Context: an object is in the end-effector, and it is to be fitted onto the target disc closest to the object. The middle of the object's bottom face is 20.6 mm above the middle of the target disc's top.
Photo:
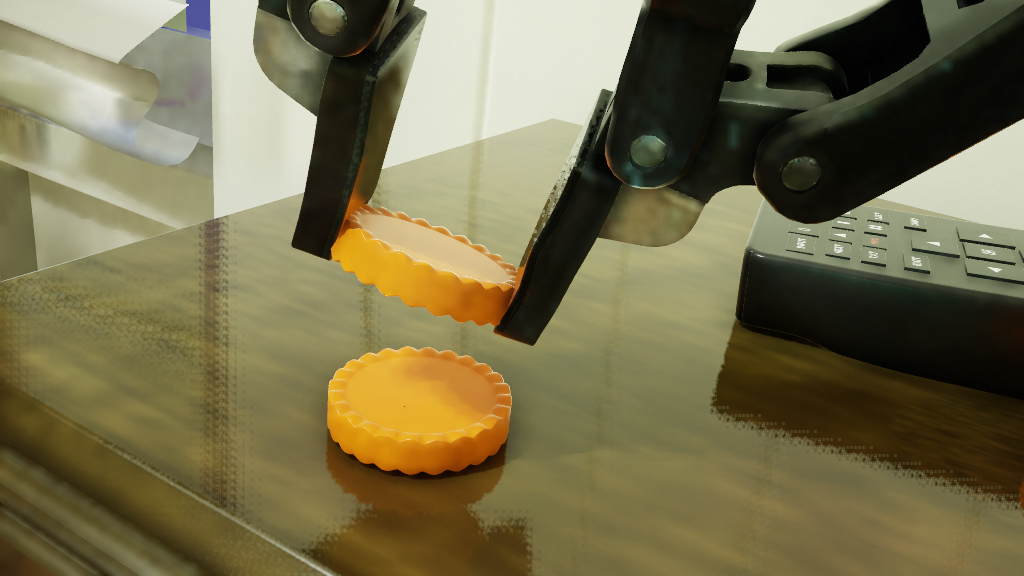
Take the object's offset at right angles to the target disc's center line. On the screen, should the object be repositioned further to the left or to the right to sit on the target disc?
It should be repositioned further to the right.

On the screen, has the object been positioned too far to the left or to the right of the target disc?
It has been positioned too far to the left.

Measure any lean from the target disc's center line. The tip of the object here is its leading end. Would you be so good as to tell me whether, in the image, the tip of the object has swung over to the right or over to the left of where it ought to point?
It has swung 18° over to the left.

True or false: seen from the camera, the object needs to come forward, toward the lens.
False

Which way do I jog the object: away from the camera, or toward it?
away

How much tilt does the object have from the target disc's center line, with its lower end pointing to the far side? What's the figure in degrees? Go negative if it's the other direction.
-9

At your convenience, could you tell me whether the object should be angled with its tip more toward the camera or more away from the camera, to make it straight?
Away
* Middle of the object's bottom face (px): (420, 282)
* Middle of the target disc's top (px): (421, 388)
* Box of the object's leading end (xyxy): [327, 240, 509, 327]
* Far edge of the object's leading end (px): (418, 257)
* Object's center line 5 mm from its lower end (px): (431, 254)
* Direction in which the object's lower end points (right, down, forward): [-0.39, 0.89, 0.22]
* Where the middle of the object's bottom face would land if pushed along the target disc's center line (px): (413, 390)
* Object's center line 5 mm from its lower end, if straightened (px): (422, 253)
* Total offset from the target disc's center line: 1.5 mm
